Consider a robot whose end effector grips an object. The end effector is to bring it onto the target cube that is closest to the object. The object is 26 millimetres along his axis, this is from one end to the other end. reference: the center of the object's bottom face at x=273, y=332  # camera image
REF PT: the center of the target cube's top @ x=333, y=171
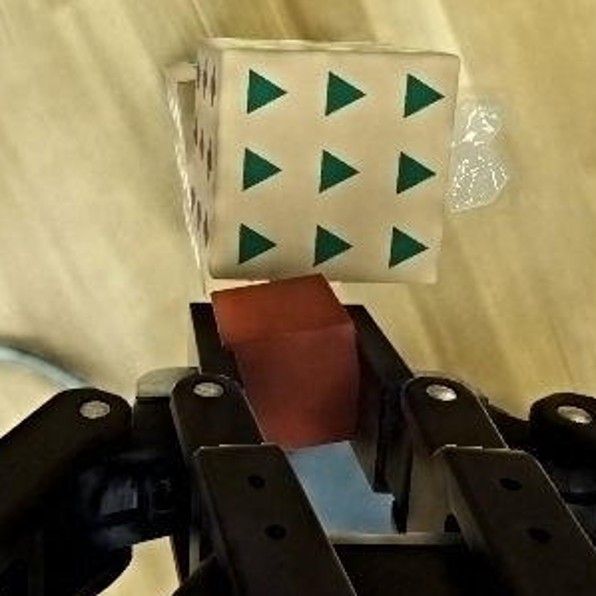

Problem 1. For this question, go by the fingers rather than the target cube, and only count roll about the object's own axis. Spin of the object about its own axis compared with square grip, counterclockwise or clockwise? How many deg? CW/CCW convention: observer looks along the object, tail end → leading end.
Counterclockwise, 11°
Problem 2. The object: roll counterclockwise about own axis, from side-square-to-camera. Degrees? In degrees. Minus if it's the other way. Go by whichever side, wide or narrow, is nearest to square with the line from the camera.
-11
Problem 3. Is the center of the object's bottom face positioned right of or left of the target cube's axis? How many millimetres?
Left, 13.7 mm
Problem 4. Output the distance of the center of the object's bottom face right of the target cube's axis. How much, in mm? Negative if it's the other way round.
-13.7
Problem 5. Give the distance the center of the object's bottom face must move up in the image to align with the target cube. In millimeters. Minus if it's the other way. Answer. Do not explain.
+35.5
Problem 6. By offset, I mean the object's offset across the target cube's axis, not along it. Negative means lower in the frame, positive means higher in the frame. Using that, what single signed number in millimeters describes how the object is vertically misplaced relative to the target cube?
-35.5 mm
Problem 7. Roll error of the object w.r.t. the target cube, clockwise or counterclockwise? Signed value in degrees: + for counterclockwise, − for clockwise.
+12
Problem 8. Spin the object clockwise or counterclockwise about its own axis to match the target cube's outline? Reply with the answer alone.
Clockwise
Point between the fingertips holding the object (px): x=274, y=343
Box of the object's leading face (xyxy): [209, 271, 335, 390]
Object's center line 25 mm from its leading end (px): x=296, y=390
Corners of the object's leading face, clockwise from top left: x=209, y=291, x=322, y=271, x=335, y=372, x=226, y=390
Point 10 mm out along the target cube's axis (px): x=346, y=182
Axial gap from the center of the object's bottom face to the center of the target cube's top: 6.8 mm
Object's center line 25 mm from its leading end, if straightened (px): x=298, y=387
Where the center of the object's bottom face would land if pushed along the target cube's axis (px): x=267, y=320
